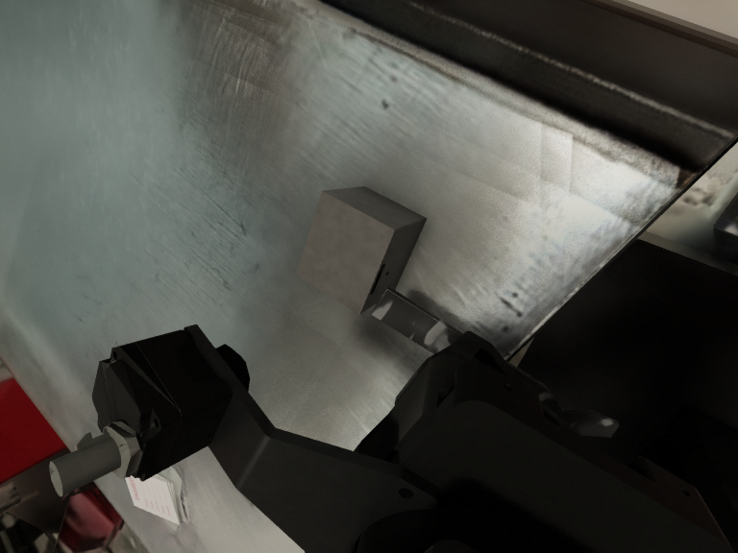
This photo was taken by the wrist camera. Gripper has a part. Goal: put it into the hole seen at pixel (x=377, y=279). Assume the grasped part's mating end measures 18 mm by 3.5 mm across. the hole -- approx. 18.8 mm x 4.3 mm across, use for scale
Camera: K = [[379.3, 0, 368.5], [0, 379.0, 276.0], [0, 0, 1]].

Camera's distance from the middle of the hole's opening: 19.7 cm
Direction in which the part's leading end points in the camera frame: [-0.85, -0.53, 0.05]
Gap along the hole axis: 8 mm
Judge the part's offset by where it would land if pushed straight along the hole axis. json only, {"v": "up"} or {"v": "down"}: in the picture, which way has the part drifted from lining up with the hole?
{"v": "down"}
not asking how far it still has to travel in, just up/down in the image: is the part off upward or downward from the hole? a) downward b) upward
a
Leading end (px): (379, 300)
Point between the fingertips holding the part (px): (466, 352)
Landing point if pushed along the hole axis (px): (366, 292)
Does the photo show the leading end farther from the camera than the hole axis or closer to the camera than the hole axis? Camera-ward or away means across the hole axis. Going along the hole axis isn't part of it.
Closer
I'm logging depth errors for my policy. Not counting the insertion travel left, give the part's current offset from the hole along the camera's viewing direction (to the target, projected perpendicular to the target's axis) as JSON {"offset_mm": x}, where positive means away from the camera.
{"offset_mm": -5}
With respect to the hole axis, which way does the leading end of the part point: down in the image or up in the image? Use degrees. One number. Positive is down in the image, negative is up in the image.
-1
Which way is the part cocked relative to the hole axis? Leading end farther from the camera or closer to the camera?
Closer
